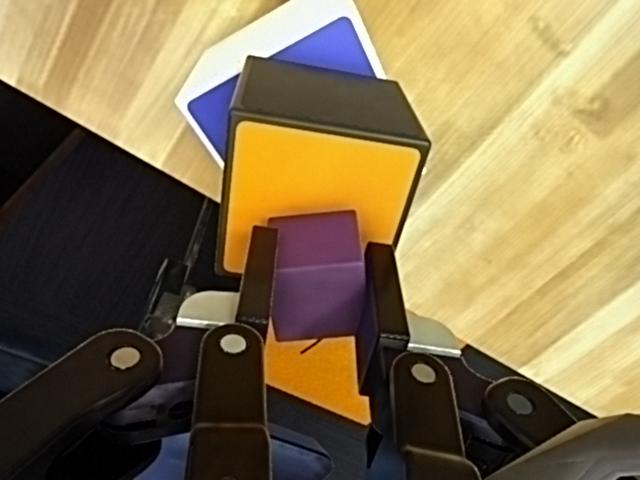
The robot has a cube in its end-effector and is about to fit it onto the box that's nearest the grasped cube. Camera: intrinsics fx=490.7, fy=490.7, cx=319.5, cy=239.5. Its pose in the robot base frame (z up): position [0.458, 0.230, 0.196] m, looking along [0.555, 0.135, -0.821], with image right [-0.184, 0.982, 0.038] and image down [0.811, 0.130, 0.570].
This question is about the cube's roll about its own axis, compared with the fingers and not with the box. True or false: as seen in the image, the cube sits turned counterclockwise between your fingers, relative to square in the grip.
True
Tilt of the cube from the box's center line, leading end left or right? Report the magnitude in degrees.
1° right
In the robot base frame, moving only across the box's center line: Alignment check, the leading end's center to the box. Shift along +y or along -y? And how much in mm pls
2 mm -y
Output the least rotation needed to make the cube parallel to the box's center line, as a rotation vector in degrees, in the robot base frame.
[-1, 0, 0]
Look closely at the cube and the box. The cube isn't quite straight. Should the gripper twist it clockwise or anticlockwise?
clockwise
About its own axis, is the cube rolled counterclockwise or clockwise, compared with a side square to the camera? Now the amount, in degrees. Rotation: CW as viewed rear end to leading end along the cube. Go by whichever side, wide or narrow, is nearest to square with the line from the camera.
5° counterclockwise
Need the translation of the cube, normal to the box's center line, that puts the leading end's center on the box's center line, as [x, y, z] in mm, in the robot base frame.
[-10.4, -2.0, 0.0]
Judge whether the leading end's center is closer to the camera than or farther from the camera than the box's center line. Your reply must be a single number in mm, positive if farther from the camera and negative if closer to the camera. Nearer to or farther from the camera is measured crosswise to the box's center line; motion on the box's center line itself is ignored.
11
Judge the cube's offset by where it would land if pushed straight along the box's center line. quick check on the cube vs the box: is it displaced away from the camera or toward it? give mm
away from the camera, 11 mm
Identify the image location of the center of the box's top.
(315, 214)
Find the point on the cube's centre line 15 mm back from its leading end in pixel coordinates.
(316, 280)
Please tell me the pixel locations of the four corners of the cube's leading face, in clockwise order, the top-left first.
(267, 215), (356, 207), (360, 277), (279, 284)
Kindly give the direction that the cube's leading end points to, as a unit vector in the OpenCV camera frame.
[-0.02, -0.57, 0.82]
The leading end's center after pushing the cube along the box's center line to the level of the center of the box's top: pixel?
(315, 245)
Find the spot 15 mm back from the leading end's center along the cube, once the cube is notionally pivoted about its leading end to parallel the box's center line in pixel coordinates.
(317, 280)
